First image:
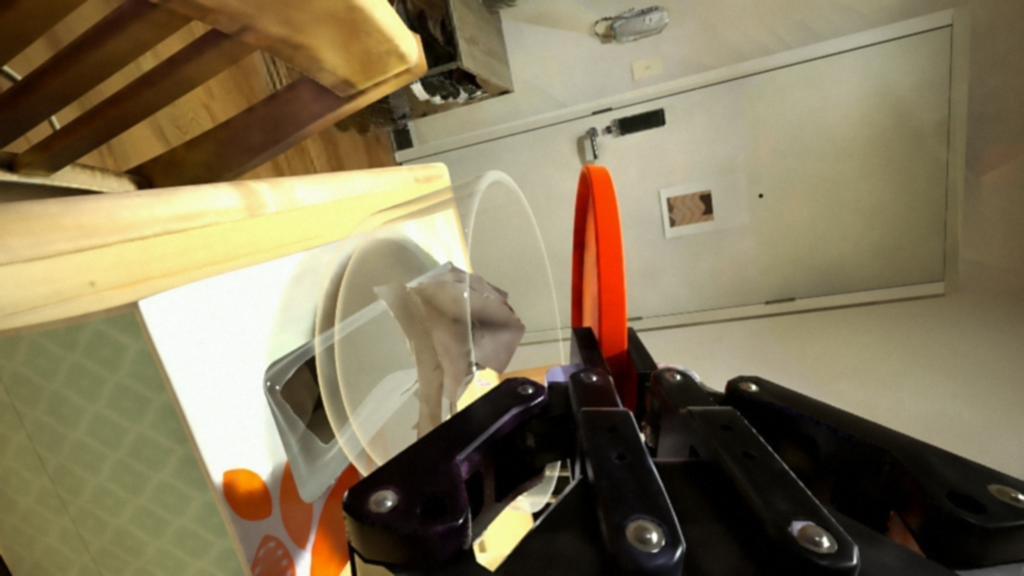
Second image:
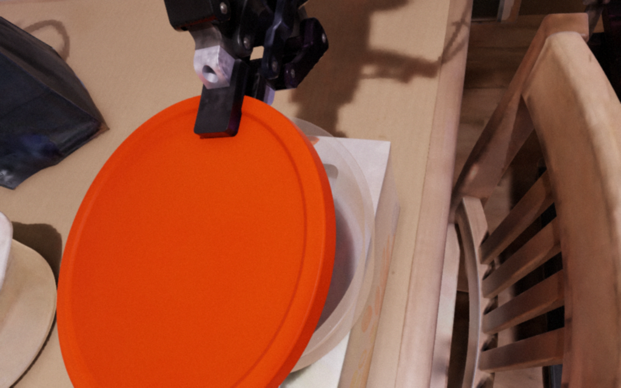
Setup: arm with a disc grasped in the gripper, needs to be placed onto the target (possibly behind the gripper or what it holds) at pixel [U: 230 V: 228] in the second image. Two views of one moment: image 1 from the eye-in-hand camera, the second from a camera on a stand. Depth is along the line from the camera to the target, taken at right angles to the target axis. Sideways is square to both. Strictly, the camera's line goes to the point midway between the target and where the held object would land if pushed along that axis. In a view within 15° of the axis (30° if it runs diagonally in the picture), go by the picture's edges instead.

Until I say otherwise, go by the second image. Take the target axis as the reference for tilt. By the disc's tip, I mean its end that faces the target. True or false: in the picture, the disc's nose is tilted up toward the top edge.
True
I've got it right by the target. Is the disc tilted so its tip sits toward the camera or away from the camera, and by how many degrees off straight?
Tip toward the camera, 7°
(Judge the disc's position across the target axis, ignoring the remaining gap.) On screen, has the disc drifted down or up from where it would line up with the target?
Down
